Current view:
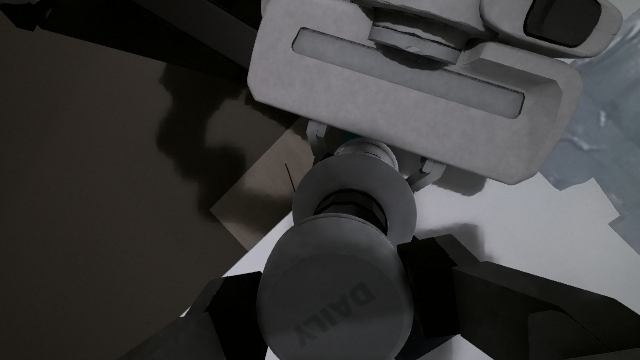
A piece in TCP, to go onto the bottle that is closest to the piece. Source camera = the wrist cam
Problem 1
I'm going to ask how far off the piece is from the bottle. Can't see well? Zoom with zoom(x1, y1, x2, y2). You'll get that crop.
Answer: zoom(210, 140, 430, 360)
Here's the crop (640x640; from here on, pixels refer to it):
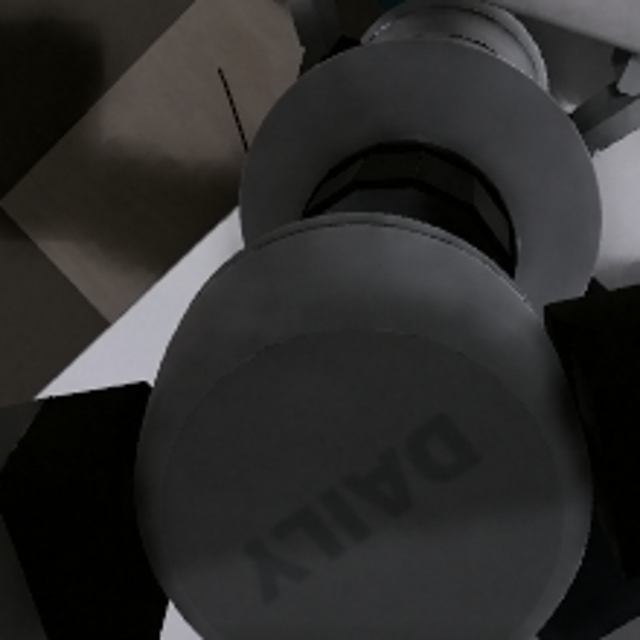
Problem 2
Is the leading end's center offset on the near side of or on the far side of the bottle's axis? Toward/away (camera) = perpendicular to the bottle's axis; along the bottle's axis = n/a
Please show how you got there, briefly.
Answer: Leading end at [359, 397], bottle at [394, 290]
Gap along the axis ≈ 33.8 mm
Pushed straight on, it lands at [394, 269]
Its miss has a component of 20.2 px to the near side
Scale that way ≈ 6.4 px/mm
Offset = 20.2 / 6.4 = 3.2 mm
Answer: Near side
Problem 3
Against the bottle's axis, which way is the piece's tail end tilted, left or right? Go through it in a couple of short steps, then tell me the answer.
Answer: Leading end at [359, 397]
10 mm back along its center line: [359, 453]
If it were straight, that would be at [343, 456]
The difference has a component of 15.3 px right
At about 11.04 px/mm, that's 15.3 / 11.04 = 1.4 mm
Its tail end leans asin(1.4 / 10) = 8° that way, so its leading end points left
Answer: Right
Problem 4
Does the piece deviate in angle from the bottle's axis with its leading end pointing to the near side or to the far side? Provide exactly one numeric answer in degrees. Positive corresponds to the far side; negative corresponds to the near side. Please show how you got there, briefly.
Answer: Leading end at [359, 397]
10 mm back along its center line: [359, 453]
If it were straight, that would be at [343, 456]
The difference has a component of 7.2 px to the near side
At about 9.47 px/mm, that's 7.2 / 9.47 = 0.8 mm
Its tail end leans asin(0.8 / 10) = 5° that way, so its leading end points to the far side
Answer: 5
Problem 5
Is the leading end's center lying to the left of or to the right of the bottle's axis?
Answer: Left
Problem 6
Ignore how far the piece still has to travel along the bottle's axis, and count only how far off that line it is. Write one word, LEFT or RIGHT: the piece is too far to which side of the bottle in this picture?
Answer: LEFT
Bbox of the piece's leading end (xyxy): [168, 211, 555, 569]
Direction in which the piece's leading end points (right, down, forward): [0.04, -0.17, 0.98]
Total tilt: 9°
